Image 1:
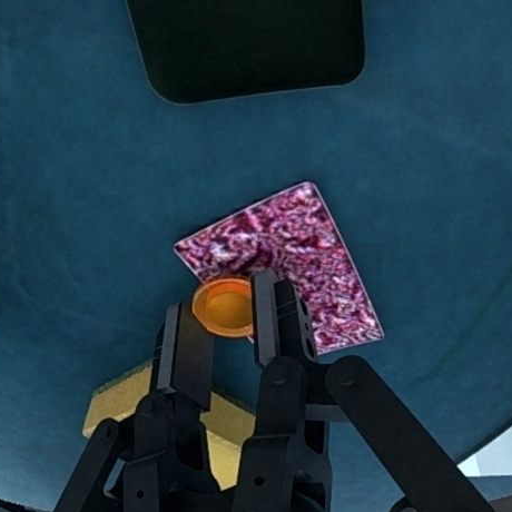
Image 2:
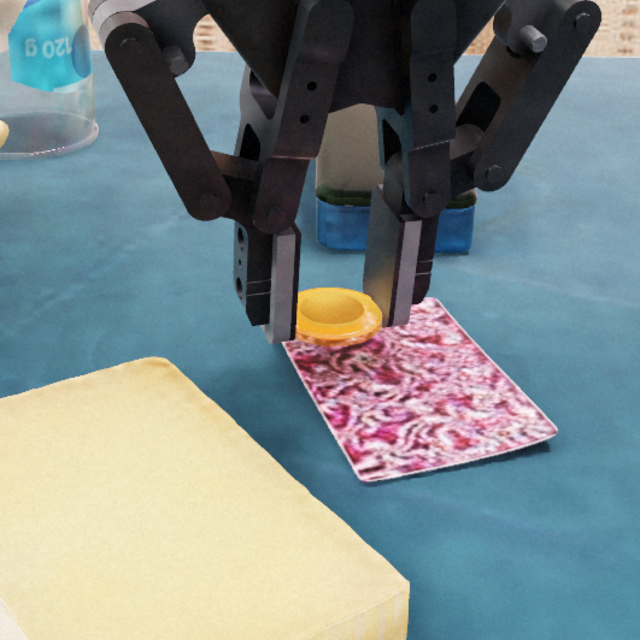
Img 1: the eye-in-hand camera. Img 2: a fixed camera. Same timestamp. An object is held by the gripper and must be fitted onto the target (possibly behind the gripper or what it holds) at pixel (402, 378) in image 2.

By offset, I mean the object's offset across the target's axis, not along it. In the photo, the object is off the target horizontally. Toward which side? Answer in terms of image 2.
The left side
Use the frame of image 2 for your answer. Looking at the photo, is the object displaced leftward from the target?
Yes
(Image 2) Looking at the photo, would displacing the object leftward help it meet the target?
No
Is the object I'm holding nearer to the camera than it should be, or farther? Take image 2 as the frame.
It's farther than it should be.
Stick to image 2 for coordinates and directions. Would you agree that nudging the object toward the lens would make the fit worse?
No
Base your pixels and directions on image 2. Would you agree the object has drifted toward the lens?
No
